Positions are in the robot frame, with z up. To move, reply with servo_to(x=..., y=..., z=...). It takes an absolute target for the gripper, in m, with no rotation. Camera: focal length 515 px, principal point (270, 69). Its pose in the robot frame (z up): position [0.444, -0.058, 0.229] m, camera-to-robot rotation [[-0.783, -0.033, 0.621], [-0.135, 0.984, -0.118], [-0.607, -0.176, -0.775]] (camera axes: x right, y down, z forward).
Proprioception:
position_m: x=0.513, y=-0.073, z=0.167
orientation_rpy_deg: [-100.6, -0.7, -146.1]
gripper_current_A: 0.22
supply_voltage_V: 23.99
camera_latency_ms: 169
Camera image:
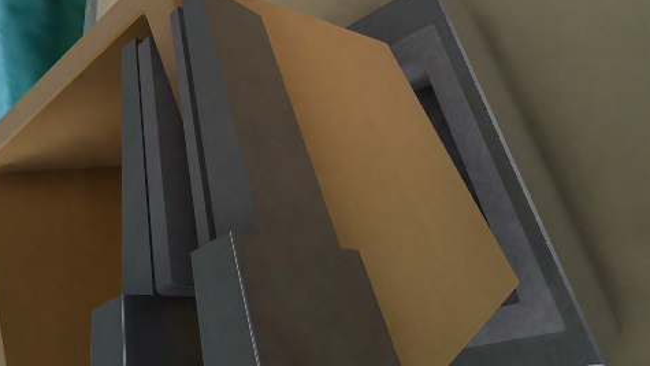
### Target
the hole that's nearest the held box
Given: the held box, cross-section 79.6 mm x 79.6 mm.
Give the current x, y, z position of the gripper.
x=0.513, y=-0.073, z=0.167
